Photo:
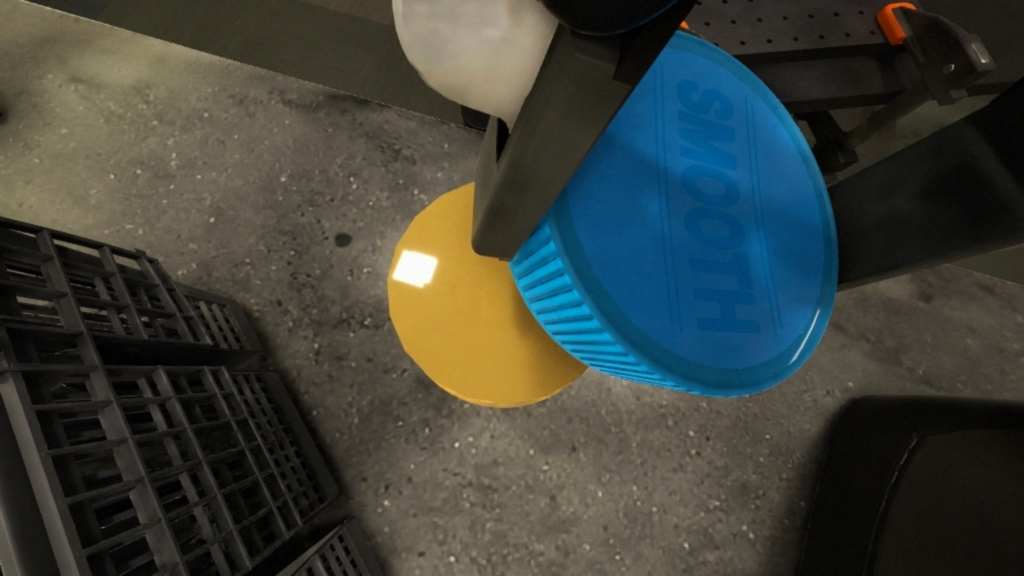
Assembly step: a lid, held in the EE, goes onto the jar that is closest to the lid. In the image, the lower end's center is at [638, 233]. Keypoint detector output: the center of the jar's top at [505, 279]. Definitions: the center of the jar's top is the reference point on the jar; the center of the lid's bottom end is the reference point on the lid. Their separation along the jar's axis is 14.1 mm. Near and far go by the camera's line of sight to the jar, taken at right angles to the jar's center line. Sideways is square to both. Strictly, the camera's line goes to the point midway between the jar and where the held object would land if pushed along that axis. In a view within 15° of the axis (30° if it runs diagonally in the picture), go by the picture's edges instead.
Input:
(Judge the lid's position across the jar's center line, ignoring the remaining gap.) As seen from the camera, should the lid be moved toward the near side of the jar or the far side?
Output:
near
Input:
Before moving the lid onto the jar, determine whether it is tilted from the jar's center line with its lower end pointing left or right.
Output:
Left
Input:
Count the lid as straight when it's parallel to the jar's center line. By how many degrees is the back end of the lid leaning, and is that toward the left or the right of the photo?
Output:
15.7°, toward the right.
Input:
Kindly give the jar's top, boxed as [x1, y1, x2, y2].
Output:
[388, 178, 620, 403]
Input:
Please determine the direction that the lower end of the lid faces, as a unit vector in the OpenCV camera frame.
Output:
[-0.30, 0.16, 0.94]
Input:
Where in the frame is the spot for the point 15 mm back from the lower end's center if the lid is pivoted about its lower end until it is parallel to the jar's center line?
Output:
[671, 200]
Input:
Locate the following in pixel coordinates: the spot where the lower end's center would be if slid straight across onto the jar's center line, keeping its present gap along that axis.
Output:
[506, 262]
